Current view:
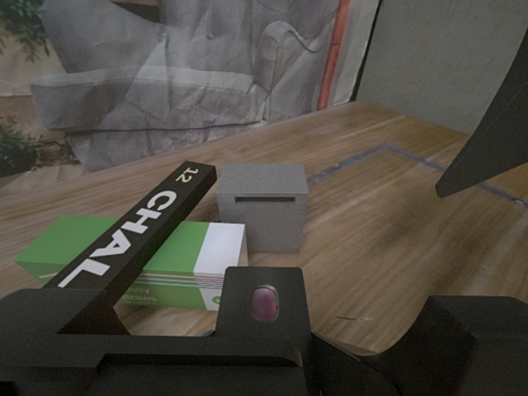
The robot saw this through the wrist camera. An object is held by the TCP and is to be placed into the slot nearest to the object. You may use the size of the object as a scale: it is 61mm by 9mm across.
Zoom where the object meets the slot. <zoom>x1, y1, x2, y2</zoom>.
<zoom>130, 140, 370, 380</zoom>
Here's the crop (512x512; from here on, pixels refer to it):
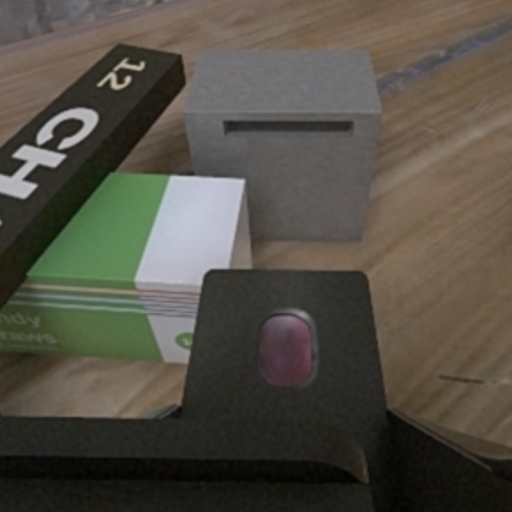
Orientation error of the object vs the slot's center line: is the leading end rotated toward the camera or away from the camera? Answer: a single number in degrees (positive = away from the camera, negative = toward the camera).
3
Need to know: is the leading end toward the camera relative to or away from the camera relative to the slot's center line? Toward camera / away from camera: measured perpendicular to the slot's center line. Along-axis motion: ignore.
away
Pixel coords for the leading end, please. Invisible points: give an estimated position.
(285, 276)
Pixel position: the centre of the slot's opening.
(288, 129)
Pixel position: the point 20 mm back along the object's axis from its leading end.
(285, 325)
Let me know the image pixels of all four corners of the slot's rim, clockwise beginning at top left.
(222, 120), (354, 121), (352, 138), (224, 137)
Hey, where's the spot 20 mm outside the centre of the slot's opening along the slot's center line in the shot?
(287, 158)
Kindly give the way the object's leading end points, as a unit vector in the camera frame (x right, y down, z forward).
[0.01, -0.60, 0.80]
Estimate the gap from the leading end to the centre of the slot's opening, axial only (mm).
74.5 mm
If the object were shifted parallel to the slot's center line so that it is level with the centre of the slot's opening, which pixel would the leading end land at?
(287, 143)
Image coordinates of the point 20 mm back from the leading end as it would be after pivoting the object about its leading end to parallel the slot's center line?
(284, 327)
